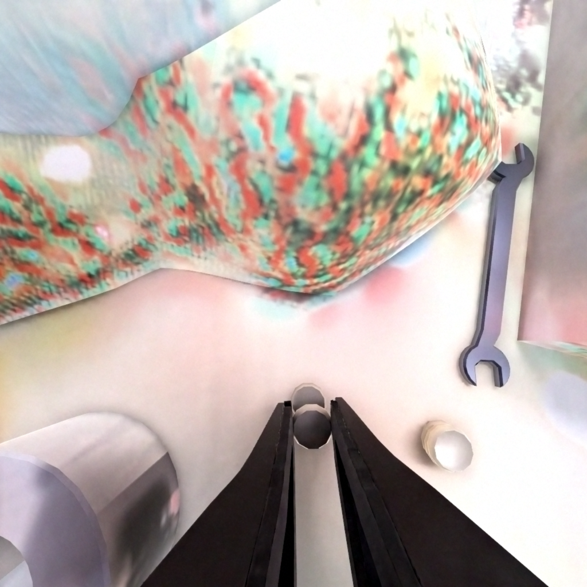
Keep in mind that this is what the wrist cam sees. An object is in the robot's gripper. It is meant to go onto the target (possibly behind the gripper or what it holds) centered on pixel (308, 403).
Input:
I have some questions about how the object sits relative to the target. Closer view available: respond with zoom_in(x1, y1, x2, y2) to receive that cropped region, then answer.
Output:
zoom_in(260, 350, 370, 460)
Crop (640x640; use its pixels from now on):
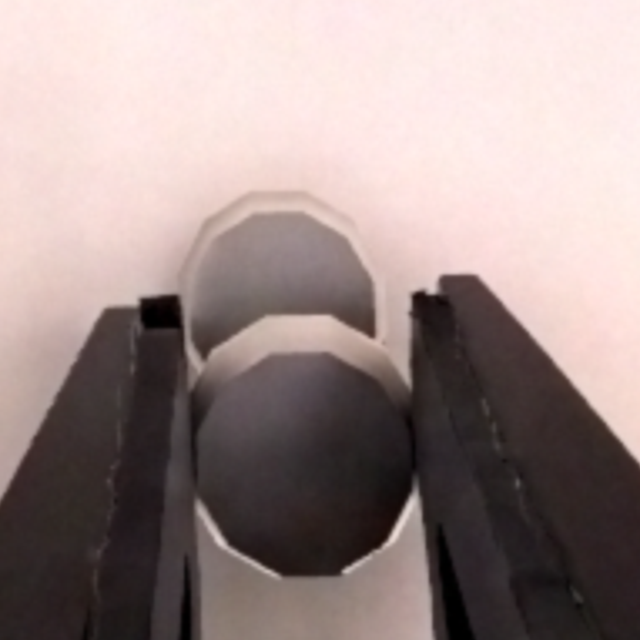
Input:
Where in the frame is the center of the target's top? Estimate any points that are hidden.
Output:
(282, 310)
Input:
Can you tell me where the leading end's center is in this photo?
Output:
(300, 429)
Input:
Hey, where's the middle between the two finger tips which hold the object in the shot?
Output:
(298, 369)
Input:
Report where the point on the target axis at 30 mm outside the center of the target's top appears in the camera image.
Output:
(302, 469)
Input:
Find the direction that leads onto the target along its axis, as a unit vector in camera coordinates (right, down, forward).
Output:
[0.03, 0.18, 0.98]
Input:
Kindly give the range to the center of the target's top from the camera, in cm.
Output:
11.3 cm
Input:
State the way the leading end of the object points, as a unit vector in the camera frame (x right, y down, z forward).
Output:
[0.03, 0.07, 1.00]
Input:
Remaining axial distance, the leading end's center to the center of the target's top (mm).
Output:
Hard to tell when looking along the axis: roughly 5 to 17 mm. A side view would help.
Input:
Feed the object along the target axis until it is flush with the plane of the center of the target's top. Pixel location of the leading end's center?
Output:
(295, 386)
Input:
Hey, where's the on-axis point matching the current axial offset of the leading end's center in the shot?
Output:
(286, 345)
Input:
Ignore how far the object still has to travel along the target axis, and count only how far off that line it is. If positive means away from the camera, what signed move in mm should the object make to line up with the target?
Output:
-5.4 mm
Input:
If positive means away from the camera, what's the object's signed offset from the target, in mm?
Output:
+5.4 mm
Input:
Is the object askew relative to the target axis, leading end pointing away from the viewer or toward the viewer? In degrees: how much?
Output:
6° toward
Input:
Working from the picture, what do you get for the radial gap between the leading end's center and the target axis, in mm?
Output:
5.4
